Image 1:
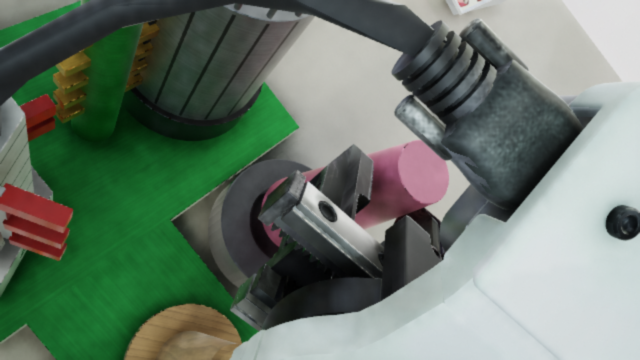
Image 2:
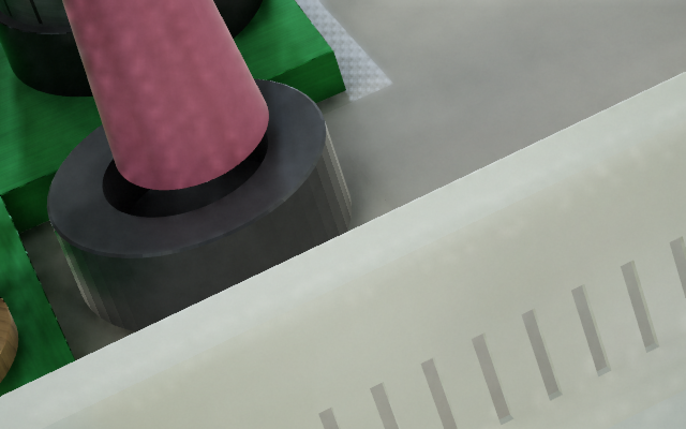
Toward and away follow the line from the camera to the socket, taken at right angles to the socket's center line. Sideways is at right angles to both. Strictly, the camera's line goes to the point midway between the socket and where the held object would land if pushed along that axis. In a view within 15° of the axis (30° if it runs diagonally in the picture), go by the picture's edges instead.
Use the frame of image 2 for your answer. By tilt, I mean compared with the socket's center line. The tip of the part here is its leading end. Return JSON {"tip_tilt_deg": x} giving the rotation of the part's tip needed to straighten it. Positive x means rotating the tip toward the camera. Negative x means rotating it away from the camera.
{"tip_tilt_deg": 5}
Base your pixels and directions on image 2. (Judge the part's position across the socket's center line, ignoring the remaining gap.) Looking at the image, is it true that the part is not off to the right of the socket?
No
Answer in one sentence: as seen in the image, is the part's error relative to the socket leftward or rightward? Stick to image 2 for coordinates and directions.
Its error is rightward.
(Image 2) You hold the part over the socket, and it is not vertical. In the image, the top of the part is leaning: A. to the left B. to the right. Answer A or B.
A
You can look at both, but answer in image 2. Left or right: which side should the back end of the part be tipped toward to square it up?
Right
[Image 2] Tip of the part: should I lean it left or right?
Left.
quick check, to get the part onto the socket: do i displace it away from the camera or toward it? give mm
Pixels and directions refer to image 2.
toward the camera, 1.8 mm
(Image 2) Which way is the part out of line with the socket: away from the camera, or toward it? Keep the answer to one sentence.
It is out of line away from the camera.
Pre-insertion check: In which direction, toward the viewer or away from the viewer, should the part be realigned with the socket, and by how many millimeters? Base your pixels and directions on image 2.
Toward the viewer, 1.8 mm
